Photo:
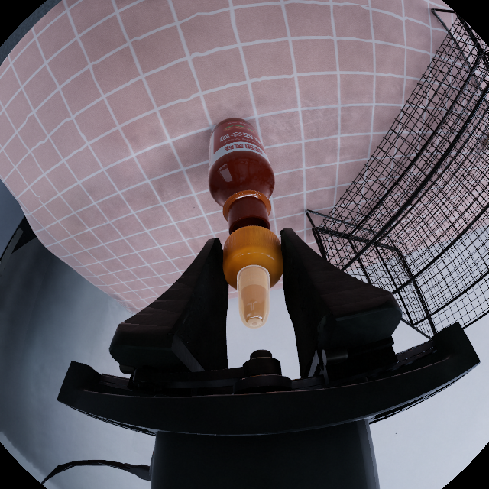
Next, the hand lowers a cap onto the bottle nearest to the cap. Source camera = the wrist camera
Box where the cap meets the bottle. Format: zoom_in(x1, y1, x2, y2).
zoom_in(190, 150, 380, 340)
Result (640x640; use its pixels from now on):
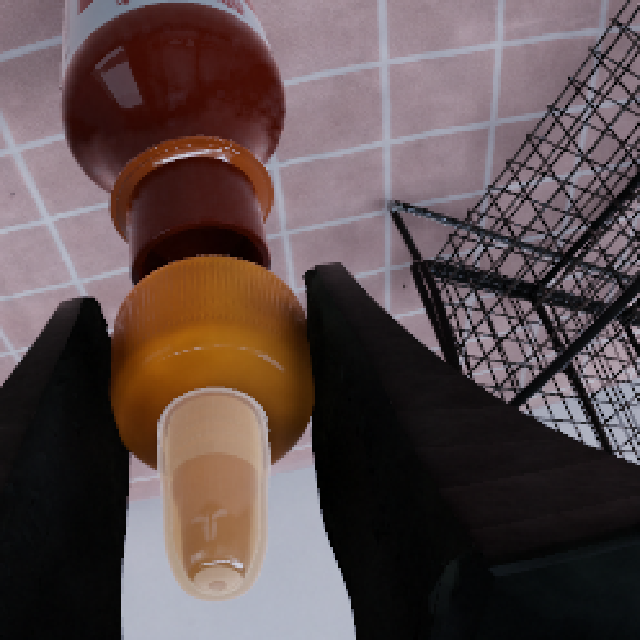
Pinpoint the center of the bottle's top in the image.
(201, 273)
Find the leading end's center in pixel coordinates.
(210, 338)
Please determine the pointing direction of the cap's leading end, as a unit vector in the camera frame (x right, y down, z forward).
[-0.01, -0.56, 0.83]
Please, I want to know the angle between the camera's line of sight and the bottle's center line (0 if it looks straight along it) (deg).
47°
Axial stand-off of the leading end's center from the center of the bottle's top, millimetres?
12.6 mm
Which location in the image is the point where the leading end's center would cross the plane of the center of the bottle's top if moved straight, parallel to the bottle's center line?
(200, 282)
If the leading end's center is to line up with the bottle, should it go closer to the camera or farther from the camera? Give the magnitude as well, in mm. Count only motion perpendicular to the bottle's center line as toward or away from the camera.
Closer, 2.5 mm
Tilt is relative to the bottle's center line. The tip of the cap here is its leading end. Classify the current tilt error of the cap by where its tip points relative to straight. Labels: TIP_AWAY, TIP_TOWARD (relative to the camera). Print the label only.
TIP_AWAY
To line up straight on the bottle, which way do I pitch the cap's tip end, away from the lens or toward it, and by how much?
Toward the lens, 17°
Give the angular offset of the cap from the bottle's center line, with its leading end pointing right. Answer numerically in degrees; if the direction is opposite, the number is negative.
3
